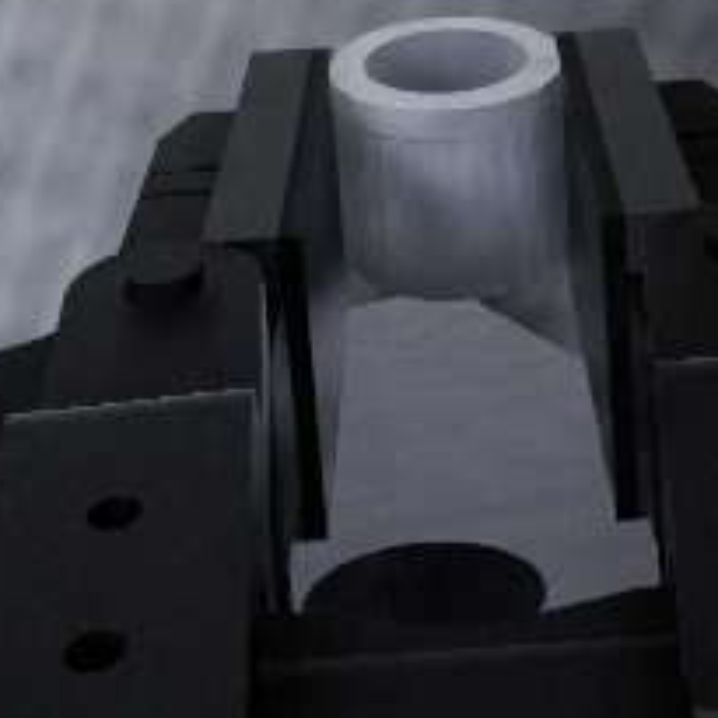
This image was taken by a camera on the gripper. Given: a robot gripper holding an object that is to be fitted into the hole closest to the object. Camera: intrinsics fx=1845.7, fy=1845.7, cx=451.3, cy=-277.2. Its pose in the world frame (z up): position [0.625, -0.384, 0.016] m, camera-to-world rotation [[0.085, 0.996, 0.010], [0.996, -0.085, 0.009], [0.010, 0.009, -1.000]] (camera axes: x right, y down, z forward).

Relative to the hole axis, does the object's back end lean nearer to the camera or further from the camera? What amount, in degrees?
12° nearer
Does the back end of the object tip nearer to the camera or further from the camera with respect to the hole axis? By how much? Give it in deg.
12° nearer
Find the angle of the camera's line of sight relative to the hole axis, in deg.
64
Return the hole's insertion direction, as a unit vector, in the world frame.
[1.00, -0.01, 0.00]
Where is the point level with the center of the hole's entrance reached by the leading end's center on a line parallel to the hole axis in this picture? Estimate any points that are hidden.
(480, 573)
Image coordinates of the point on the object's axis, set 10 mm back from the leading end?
(450, 135)
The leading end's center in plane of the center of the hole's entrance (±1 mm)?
No
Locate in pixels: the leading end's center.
(457, 247)
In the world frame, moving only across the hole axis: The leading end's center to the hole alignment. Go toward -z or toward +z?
+z
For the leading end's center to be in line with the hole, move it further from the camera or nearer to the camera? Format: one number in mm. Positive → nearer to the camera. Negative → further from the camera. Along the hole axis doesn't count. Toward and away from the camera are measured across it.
+3.3
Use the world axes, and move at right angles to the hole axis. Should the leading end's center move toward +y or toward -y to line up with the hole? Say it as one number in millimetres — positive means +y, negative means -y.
-4.7
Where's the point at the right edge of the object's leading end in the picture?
(569, 238)
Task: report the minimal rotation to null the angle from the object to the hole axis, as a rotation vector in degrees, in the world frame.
[0, -12, 1]
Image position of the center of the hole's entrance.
(424, 597)
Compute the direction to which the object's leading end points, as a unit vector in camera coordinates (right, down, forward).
[0.05, 0.98, 0.21]
